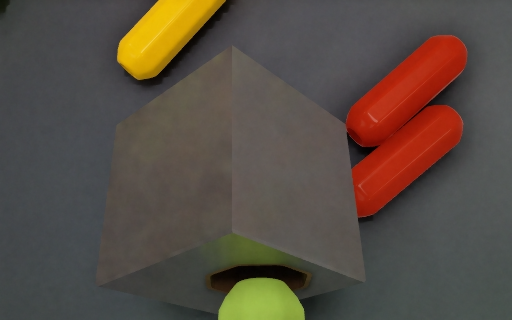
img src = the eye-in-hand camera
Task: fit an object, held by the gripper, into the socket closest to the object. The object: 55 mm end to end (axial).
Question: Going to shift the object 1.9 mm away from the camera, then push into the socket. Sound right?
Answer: Yes. It's already straight, so go ahead.
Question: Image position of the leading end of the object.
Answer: [260, 284]
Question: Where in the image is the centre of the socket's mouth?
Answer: [258, 281]
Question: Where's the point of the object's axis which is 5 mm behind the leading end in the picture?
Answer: [260, 307]
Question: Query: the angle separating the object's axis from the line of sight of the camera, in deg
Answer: 72.8 degrees
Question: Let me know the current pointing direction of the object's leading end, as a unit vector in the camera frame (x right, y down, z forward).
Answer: [-0.01, -0.86, 0.51]
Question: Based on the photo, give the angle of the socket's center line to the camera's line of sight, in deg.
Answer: 72.5 degrees
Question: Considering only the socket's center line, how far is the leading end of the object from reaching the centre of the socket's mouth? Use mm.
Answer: 1.3 mm
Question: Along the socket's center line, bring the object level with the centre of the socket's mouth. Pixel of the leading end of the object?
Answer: [260, 278]
